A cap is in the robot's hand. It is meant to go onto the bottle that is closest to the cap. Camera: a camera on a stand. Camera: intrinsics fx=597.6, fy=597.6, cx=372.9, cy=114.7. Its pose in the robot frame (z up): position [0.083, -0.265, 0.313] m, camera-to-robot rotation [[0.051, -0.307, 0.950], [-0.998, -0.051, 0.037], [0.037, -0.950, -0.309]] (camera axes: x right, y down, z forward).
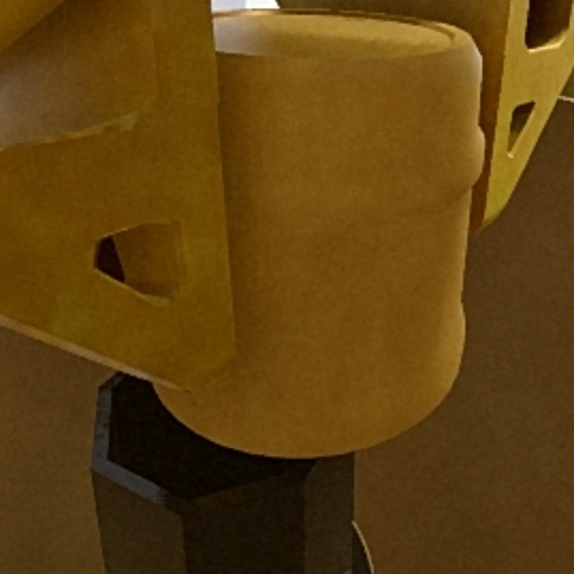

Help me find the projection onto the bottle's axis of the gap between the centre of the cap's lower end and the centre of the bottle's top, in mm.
6.1
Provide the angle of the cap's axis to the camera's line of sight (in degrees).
53
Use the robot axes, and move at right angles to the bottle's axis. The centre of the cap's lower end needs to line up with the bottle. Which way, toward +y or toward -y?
+y
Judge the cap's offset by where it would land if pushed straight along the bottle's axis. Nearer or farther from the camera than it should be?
farther
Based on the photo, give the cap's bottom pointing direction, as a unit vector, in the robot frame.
[-0.02, 0.01, -1.00]
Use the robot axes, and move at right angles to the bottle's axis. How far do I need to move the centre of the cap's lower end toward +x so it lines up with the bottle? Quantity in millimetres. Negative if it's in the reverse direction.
-3.2
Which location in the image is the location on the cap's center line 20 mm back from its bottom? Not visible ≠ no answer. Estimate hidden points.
[312, 164]
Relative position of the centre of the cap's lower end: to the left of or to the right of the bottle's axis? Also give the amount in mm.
9.2 mm right
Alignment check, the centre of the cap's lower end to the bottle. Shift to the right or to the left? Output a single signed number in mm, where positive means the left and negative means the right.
9.2
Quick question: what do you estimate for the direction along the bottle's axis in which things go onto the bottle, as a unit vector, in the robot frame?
[0.00, 0.00, -1.00]
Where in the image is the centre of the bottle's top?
[226, 392]
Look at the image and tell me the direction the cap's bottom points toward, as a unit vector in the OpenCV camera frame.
[-0.04, 0.96, 0.29]
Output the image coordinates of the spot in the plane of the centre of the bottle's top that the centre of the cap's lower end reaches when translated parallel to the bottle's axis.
[309, 376]
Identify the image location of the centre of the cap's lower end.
[309, 331]
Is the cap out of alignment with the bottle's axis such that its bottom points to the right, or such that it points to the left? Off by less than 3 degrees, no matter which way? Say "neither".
neither
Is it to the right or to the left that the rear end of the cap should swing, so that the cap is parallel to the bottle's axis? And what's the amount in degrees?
1 degree left
